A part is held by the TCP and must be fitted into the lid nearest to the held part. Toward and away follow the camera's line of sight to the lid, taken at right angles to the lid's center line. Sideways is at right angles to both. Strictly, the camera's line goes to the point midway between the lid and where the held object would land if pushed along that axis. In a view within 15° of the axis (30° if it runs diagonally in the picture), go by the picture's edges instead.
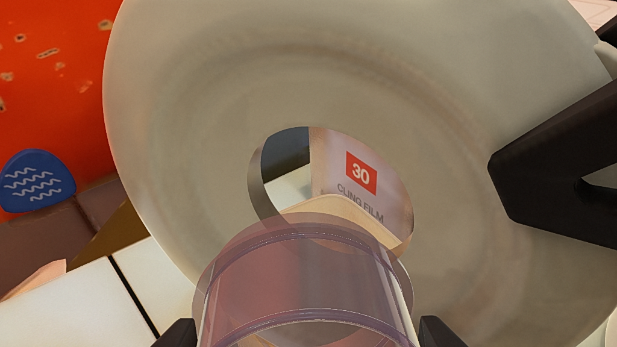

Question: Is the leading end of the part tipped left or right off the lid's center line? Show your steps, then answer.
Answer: Leading end at (302, 285)
10 mm back along its center line: (304, 319)
If it were straight, that would be at (282, 318)
The difference has a component of 19.0 px right
At about 4.87 px/mm, that's 19.0 / 4.87 = 3.9 mm
Its back end leans asin(3.9 / 10) = 23° that way, so its leading end points left
Final answer: left
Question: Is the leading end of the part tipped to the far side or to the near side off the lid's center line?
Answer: far side
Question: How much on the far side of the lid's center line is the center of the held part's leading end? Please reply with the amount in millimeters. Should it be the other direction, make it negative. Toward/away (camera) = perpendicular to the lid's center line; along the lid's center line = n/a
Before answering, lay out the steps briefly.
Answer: Leading end at (302, 285), lid at (316, 220)
Gap along the axis ≈ 17.1 mm
Pushed straight in, it lands at (330, 237)
Its miss has a component of 6.8 px to the far side
Scale that way ≈ 2.87 px/mm
Offset = 6.8 / 2.87 = 2.4 mm
Final answer: 2.4
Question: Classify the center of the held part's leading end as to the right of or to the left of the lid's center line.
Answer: right
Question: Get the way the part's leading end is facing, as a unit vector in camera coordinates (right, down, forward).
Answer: [-0.06, -0.53, 0.85]
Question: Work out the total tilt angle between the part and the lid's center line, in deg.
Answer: 27
